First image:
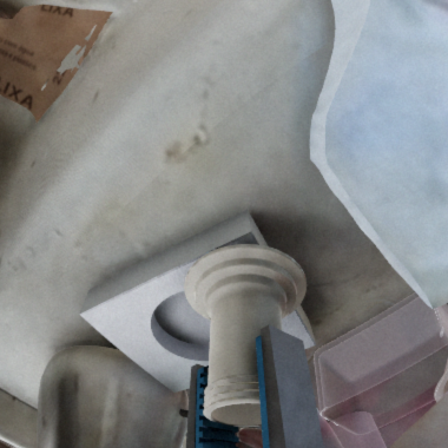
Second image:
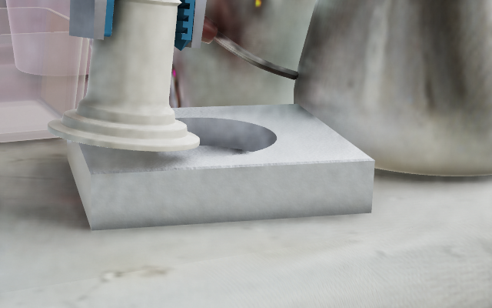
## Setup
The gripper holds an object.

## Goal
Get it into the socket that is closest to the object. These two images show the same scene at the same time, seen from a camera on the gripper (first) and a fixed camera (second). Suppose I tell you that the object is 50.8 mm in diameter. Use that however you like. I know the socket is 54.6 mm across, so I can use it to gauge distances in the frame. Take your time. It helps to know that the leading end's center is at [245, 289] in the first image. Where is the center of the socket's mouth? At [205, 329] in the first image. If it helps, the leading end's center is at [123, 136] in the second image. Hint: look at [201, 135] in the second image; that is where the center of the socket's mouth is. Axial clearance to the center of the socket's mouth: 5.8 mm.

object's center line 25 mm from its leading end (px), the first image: [246, 340]
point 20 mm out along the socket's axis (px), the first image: [205, 362]
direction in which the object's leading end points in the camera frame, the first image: [-0.01, -0.69, 0.73]
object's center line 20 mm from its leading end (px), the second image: [129, 77]
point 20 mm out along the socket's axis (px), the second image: [202, 81]
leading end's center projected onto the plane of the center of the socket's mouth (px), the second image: [124, 153]
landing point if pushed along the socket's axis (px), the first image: [244, 280]
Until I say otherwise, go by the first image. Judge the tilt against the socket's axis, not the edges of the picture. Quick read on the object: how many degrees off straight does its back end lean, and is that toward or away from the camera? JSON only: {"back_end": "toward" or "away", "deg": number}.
{"back_end": "away", "deg": 7}
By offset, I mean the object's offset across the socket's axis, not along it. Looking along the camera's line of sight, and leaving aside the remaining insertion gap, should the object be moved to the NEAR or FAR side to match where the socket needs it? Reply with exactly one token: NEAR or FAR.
FAR
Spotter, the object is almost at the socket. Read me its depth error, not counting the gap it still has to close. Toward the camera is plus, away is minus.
+30.6 mm
